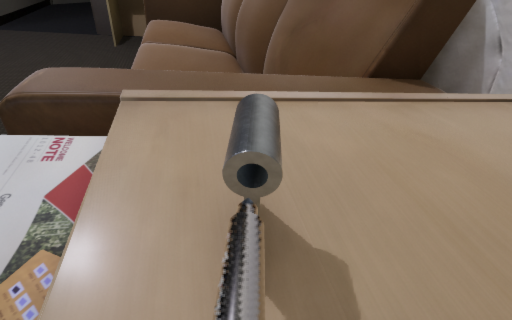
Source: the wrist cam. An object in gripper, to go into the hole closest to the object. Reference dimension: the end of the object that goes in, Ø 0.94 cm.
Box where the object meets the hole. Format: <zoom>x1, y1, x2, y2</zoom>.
<zoom>140, 80, 380, 320</zoom>
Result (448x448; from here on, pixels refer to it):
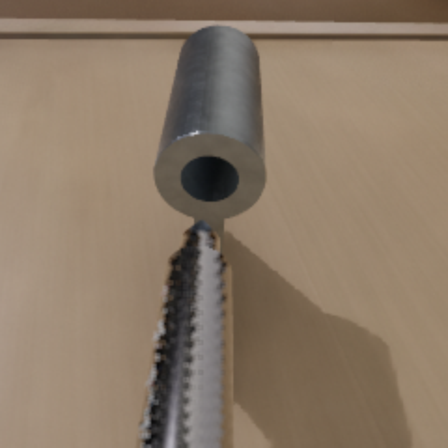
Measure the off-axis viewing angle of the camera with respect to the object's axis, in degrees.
35 degrees
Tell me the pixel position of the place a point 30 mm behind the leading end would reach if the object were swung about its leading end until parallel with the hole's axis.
[184, 410]
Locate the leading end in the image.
[201, 223]
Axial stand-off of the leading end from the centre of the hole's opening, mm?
14.7 mm
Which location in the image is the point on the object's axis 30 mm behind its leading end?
[189, 384]
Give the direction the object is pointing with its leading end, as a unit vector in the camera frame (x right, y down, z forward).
[0.02, -0.45, 0.89]
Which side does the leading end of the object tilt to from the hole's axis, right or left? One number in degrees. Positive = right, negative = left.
-1
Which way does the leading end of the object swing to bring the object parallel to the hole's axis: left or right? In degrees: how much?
Right, 1 degree
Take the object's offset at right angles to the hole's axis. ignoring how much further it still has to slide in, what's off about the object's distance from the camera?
it's too close
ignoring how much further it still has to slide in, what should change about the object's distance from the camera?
make it farther
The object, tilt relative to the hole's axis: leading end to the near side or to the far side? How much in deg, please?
Far side, 9 degrees
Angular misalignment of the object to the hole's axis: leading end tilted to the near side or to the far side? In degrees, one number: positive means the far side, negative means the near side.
9
